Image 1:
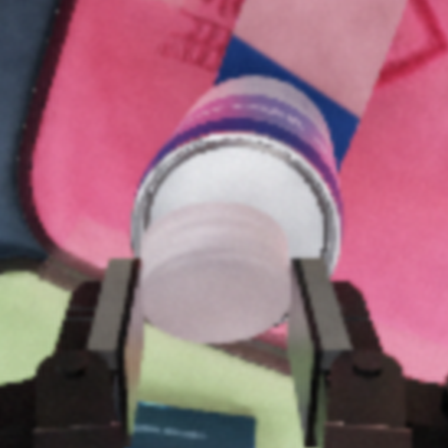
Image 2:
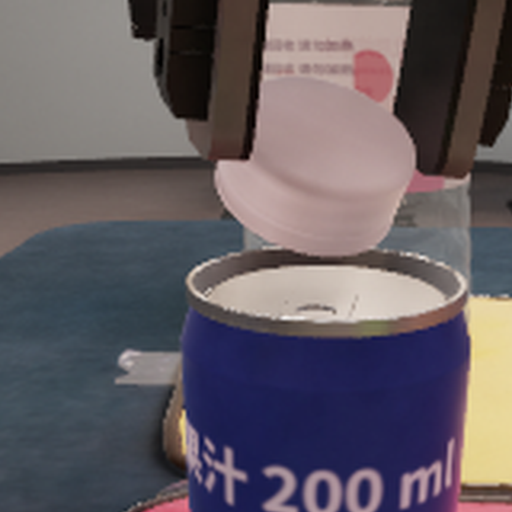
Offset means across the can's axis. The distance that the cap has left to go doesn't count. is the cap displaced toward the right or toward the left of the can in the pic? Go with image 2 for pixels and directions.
toward the left

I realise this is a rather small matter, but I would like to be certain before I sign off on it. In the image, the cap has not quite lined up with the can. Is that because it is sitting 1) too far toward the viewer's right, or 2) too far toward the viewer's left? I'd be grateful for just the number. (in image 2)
2

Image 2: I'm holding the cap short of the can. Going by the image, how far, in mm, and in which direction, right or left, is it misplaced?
3.9 mm, left

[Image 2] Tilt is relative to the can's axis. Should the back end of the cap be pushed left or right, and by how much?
Left, 16.2°

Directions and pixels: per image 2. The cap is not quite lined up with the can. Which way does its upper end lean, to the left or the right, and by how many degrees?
To the right, 16.2°

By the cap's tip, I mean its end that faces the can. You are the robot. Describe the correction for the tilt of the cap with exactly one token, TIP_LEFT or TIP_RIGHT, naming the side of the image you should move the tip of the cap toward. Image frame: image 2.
TIP_RIGHT

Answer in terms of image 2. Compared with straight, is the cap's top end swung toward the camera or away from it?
The top end is swung toward the camera.

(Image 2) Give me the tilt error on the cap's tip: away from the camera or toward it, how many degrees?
Away from the camera, 29.1°
